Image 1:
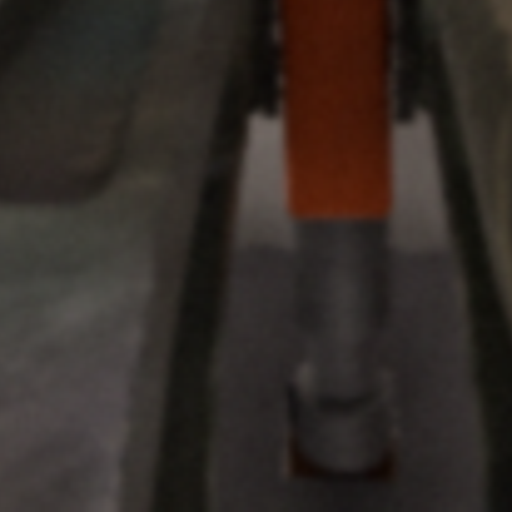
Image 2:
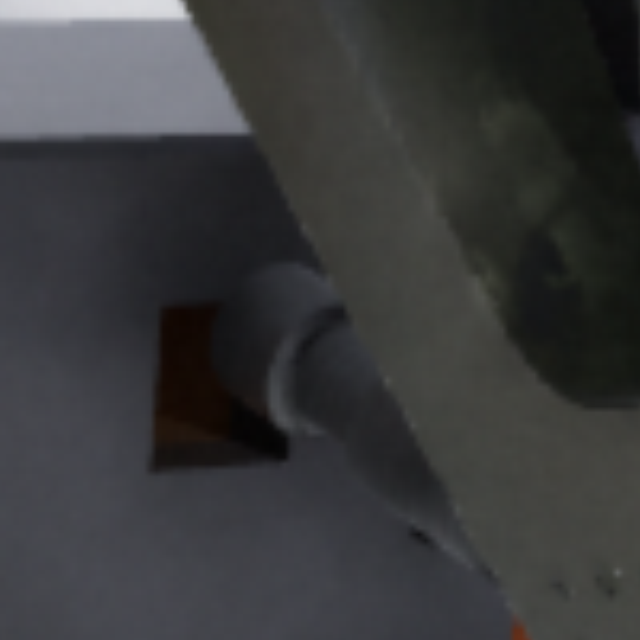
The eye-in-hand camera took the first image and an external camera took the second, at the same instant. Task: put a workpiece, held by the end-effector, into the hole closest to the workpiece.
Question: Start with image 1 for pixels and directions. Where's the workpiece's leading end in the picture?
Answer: [345, 443]
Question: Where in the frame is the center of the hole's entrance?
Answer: [340, 431]
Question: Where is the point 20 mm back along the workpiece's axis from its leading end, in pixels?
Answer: [340, 242]
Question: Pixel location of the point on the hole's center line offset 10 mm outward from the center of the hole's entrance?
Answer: [340, 354]
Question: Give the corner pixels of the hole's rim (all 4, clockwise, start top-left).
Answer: [287, 385], [393, 389], [396, 480], [285, 476]
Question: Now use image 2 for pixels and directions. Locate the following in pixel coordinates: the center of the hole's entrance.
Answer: [225, 385]
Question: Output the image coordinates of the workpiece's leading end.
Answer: [264, 326]
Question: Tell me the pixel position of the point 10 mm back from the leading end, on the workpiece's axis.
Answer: [368, 399]
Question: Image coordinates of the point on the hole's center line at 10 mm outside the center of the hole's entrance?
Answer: [328, 423]
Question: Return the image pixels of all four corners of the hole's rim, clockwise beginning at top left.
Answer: [160, 305], [300, 298], [287, 462], [148, 472]
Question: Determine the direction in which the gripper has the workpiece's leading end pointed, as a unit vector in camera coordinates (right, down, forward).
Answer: [-0.56, -0.41, 0.72]
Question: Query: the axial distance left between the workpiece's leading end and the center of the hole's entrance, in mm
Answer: 4
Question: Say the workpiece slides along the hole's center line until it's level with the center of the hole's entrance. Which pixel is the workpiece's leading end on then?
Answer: [225, 313]
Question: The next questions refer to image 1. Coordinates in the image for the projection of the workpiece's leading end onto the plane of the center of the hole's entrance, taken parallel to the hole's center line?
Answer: [344, 472]
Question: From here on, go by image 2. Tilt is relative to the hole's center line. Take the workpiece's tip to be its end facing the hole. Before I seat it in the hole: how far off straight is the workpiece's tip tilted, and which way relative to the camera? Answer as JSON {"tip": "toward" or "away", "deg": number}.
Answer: {"tip": "toward", "deg": 4.9}
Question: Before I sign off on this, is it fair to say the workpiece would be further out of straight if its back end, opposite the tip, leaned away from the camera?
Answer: Yes
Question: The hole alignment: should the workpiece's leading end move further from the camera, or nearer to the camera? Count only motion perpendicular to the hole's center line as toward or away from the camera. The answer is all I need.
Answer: further
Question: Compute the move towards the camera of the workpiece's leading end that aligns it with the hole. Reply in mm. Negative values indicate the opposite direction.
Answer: -2
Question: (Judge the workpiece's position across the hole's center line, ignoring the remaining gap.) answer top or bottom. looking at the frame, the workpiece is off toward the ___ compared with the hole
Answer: top
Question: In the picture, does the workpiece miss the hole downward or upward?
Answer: It misses upward in the picture.
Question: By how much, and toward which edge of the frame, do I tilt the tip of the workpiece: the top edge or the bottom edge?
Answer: 10.6° toward the bottom edge
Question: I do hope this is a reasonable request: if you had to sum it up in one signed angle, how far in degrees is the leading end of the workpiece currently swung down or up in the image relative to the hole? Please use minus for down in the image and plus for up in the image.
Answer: +10.6°
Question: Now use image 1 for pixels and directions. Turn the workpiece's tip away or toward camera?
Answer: away
